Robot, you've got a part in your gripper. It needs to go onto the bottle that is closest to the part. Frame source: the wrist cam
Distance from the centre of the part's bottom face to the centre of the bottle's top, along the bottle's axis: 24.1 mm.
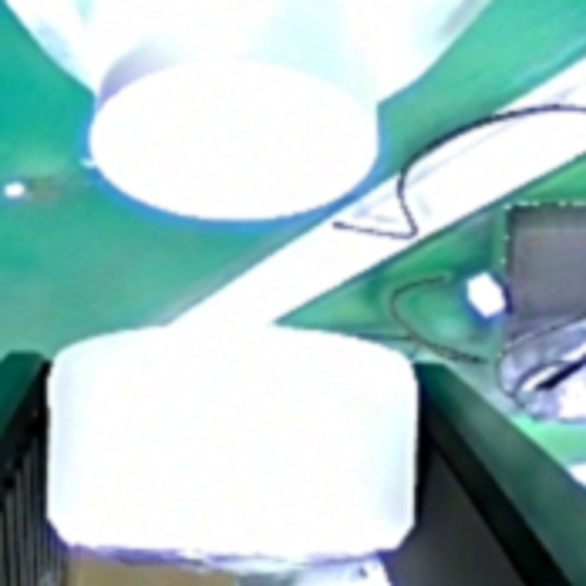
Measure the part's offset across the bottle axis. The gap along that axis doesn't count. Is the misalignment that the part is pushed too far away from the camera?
Yes
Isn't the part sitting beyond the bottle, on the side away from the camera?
Yes
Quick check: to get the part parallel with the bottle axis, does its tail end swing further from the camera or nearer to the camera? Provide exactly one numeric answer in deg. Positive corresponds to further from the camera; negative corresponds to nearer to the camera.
-8
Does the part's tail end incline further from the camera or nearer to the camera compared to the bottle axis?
further
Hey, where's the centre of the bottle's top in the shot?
(233, 150)
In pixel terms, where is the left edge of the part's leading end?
(52, 367)
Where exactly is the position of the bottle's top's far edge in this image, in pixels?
(232, 219)
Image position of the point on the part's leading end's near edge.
(234, 323)
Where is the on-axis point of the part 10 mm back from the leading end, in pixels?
(231, 471)
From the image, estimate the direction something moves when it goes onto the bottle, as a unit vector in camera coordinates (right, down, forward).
[0.03, -0.97, 0.25]
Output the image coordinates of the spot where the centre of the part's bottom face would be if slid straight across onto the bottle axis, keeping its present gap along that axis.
(230, 361)
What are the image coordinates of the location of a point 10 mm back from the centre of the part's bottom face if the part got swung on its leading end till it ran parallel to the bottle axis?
(231, 469)
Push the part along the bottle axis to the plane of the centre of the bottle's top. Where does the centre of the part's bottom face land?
(236, 162)
